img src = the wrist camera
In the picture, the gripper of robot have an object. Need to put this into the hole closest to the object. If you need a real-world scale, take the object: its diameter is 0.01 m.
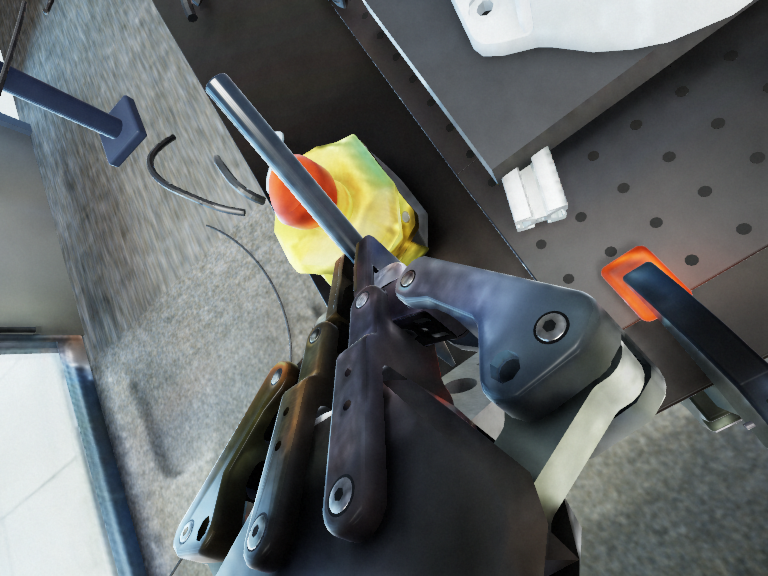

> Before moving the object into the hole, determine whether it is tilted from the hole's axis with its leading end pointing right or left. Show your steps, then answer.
Leading end at [453, 365]
50 mm back along its center line: [378, 275]
If it were straight, that would be at [423, 251]
The difference has a component of 48.3 px left
At about 2.44 px/mm, that's 48.3 / 2.44 = 19.8 mm
Its rear end leans asin(19.8 / 50) = 23° that way, so its leading end points right
=> Right
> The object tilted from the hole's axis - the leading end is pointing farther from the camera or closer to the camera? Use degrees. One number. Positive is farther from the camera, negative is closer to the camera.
7
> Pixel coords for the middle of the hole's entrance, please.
[459, 385]
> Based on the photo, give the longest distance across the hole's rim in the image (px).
36 px
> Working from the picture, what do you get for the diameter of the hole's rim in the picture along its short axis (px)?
14 px
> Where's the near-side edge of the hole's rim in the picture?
[461, 392]
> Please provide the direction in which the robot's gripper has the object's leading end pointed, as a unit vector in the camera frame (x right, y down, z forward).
[0.64, 0.75, 0.16]
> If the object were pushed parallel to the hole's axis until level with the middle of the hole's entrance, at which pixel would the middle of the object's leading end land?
[459, 385]
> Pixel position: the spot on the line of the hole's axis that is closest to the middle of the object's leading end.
[453, 365]
